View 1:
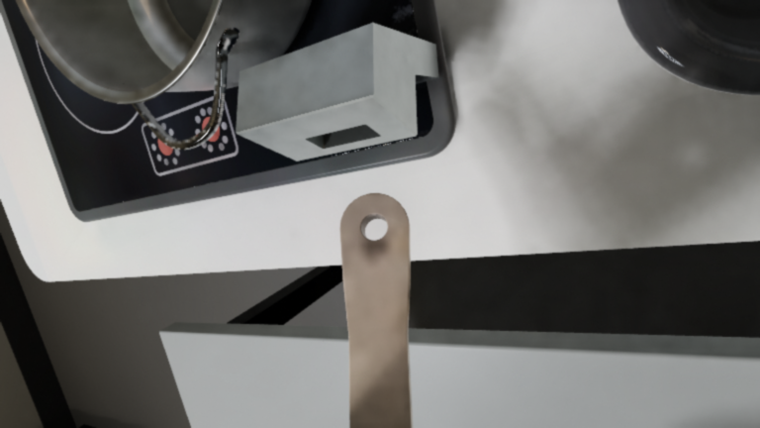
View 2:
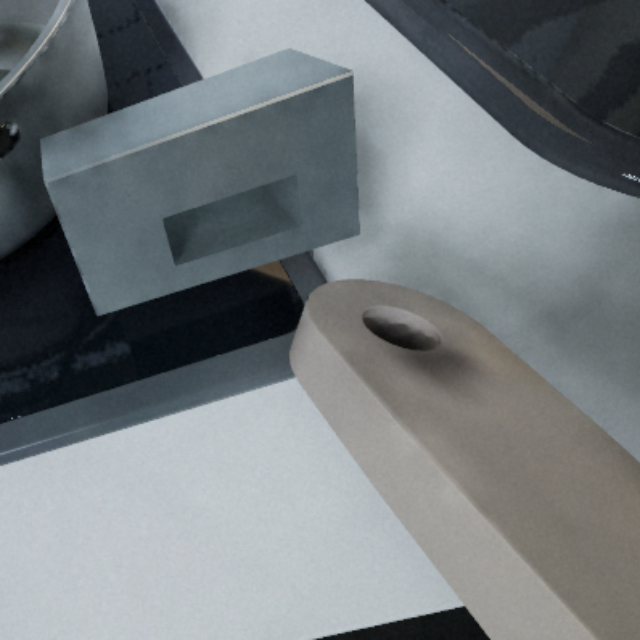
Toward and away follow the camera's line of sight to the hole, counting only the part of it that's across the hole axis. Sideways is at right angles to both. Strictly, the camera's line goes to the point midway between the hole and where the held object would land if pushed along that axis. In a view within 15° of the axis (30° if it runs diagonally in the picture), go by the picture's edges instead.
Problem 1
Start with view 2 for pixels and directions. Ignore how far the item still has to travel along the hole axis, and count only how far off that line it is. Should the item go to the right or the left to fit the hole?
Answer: It should go to the left.

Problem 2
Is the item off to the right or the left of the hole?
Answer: It's off to the right.

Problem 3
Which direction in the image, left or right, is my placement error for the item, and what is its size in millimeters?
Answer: Right, 4.2 mm

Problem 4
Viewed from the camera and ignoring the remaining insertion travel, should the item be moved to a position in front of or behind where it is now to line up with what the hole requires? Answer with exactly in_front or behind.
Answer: in_front

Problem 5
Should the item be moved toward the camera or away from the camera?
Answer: toward the camera

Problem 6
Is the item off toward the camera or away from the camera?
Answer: away from the camera

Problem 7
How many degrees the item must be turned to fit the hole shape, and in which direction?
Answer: 21° counterclockwise
